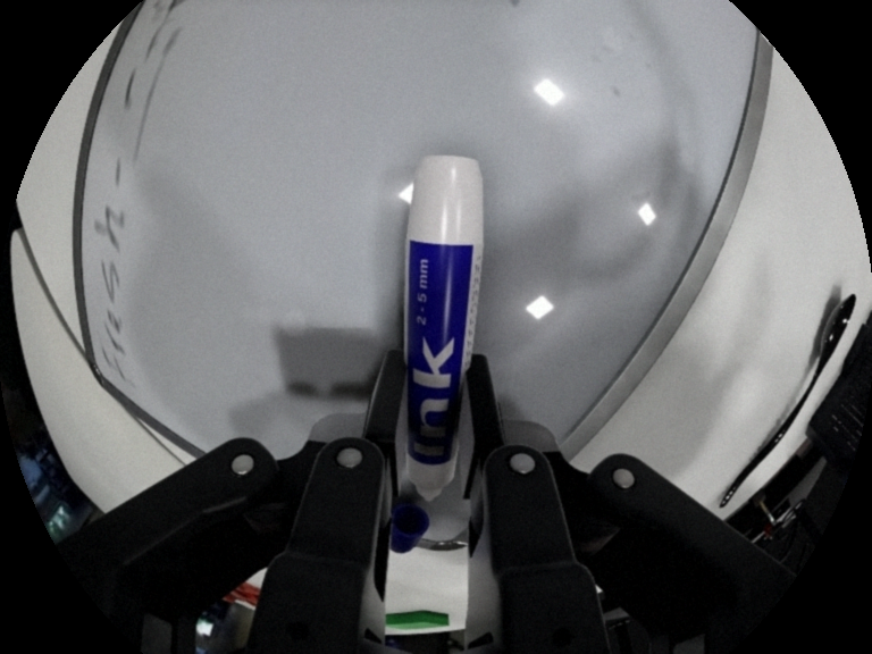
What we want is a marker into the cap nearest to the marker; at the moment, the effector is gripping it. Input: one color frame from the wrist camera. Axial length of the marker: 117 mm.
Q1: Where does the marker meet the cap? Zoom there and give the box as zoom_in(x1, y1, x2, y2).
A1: zoom_in(360, 430, 490, 560)
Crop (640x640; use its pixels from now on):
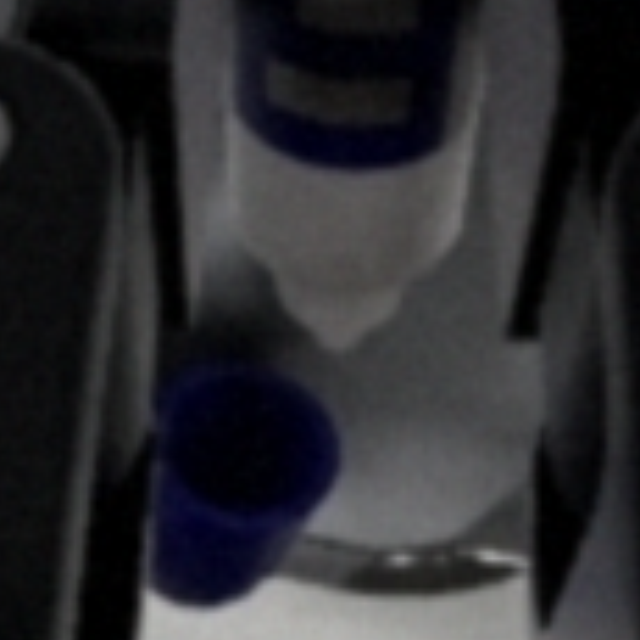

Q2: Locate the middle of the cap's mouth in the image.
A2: (243, 444)

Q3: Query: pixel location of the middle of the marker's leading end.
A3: (336, 331)

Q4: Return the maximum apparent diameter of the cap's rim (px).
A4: 162

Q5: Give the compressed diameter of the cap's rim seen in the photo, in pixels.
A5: 132

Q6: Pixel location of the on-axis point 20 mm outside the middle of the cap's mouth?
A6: (290, 337)

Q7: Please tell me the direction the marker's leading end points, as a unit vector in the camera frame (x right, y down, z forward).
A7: [-0.05, 0.91, 0.42]

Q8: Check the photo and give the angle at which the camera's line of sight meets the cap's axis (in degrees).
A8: 30

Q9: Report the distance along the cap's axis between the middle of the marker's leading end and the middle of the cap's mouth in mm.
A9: 21.4 mm

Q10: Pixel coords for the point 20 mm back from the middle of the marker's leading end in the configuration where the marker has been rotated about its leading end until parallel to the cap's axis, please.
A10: (402, 191)

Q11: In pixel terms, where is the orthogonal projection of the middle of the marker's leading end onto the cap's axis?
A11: (294, 329)

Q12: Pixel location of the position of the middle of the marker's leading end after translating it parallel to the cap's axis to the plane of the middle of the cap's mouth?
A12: (281, 445)

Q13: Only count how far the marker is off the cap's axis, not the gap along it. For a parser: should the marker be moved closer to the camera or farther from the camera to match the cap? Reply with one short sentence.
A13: It should be moved closer to the camera.

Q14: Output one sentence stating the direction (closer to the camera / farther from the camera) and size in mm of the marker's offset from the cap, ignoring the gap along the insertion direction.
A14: The marker is 1.6 mm farther from the camera.

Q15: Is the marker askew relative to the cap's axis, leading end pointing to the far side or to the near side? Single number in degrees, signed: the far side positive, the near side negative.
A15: 4

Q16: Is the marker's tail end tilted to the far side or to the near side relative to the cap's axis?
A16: near side
